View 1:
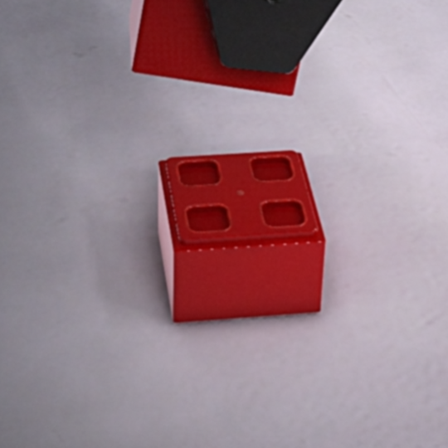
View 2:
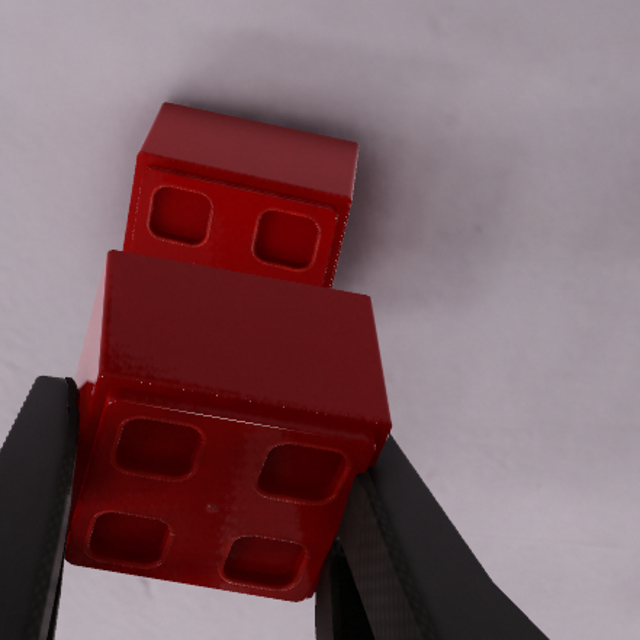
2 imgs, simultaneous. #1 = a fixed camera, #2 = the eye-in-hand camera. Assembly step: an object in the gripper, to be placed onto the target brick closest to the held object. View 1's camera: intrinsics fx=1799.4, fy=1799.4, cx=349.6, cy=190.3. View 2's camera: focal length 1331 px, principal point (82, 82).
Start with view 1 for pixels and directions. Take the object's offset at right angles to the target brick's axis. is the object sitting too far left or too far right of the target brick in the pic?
too far left
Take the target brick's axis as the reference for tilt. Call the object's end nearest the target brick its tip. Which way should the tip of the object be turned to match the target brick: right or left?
Right
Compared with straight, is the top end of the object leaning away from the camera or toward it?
Away
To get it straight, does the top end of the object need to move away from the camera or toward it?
Toward
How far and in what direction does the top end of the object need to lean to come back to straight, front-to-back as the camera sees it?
13° toward the camera
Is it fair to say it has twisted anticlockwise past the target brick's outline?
No
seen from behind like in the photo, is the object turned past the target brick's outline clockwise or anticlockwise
clockwise
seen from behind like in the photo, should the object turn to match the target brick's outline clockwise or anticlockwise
anticlockwise
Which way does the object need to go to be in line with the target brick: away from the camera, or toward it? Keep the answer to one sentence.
It needs to go toward the camera.
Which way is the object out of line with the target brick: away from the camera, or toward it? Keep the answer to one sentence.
It is out of line away from the camera.
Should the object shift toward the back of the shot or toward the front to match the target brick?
Toward the front
